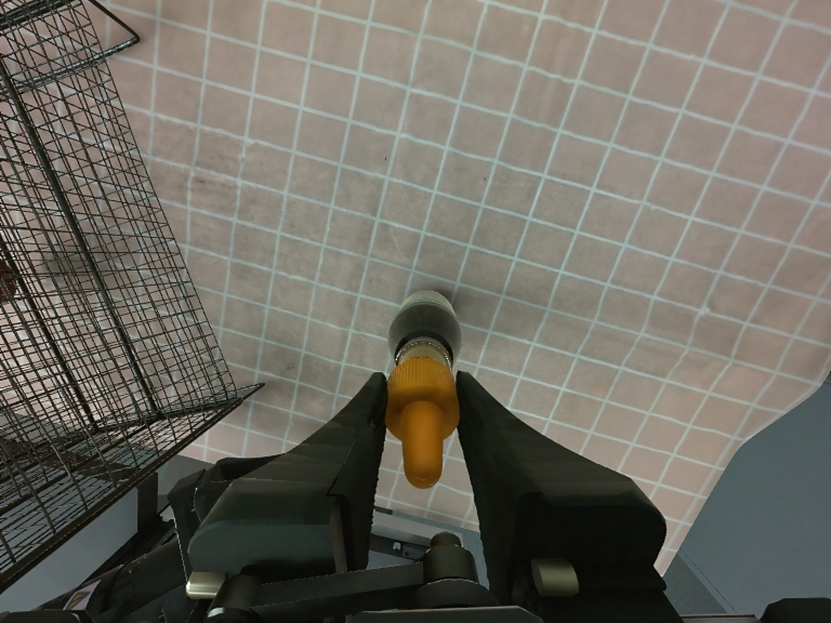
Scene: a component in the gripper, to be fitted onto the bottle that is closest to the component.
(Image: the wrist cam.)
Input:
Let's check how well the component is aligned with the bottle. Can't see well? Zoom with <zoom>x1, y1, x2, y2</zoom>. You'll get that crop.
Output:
<zoom>340, 320, 570, 550</zoom>
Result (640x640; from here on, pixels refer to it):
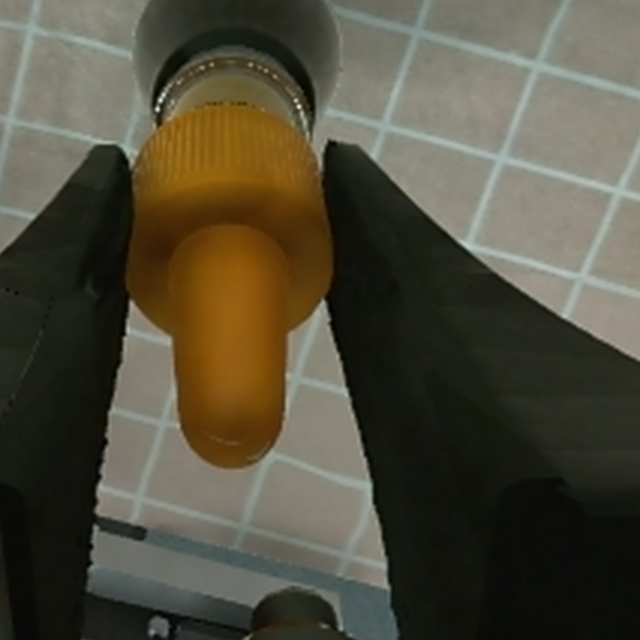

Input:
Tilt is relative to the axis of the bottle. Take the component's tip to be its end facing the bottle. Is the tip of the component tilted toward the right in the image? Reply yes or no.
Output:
no

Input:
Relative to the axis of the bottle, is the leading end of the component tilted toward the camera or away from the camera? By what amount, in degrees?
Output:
8° toward

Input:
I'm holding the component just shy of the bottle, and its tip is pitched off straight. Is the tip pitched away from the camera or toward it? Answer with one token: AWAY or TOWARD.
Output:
TOWARD

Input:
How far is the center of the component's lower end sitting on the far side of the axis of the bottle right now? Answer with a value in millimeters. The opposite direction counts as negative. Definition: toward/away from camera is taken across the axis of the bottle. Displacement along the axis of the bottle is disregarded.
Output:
0.2

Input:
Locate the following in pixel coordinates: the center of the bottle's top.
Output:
(227,171)

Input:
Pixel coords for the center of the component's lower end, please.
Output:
(226,185)

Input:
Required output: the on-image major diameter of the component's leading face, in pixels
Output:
190

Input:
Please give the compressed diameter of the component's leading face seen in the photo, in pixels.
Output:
160

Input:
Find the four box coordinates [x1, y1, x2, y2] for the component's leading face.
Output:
[130, 101, 320, 262]

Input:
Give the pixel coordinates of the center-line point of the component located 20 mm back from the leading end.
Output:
(229,273)

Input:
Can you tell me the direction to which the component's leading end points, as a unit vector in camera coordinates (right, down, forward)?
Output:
[0.00, -0.33, 0.94]

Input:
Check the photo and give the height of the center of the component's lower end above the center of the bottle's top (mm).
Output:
4.8

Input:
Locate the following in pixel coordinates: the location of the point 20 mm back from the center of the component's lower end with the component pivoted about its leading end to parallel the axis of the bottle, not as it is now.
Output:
(220,255)

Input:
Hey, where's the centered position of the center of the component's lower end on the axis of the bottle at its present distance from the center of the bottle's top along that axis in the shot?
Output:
(227,184)
